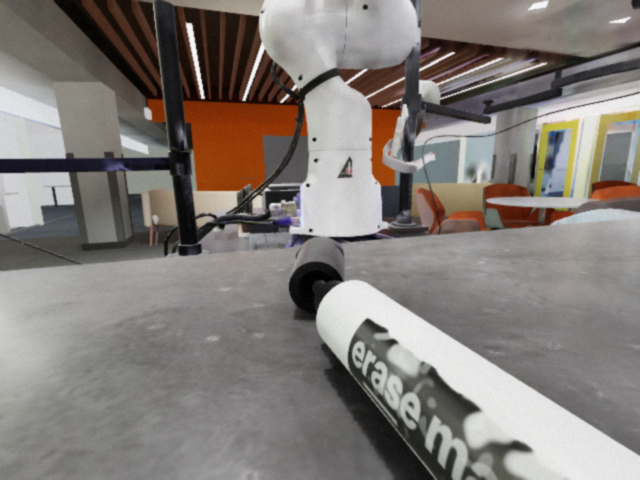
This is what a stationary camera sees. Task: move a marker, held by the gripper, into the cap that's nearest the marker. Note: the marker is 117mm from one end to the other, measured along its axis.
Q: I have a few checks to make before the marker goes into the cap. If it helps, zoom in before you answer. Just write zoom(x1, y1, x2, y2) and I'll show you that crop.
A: zoom(240, 200, 400, 360)
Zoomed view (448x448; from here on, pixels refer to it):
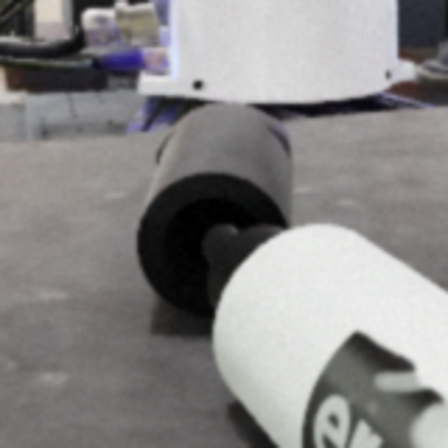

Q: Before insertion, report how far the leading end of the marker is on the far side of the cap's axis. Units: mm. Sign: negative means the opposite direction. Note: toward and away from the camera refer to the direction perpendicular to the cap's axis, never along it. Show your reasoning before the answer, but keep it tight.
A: Leading end at x=213, y=237, cap at x=213, y=246
Gap along the axis ≈ 2.8 mm
Pushed straight in, it lands at x=215, y=228
Its miss has a component of 18.5 px closer to the camera
Scale that way ≈ 9.07 px/mm
Offset = 18.5 / 9.07 = 2.0 mm
=> -2.0

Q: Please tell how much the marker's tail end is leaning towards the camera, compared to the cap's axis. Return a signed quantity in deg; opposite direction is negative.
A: 5

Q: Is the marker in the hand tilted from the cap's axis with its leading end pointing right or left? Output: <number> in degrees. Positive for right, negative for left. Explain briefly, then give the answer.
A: Leading end at x=213, y=237
30 mm back along its center line: x=364, y=372
If it were straight, that would be at x=187, y=390
The difference has a component of 174.9 px right
At about 14.41 px/mm, that's 174.9 / 14.41 = 12.1 mm
Its tail end leans asin(12.1 / 30) = 24° that way, so its leading end points left
=> -24

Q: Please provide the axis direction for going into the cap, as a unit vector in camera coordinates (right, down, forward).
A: [0.05, -0.21, 0.98]

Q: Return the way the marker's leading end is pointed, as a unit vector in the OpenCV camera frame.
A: [-0.37, -0.19, 0.91]

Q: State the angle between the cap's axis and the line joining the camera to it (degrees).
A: 21°
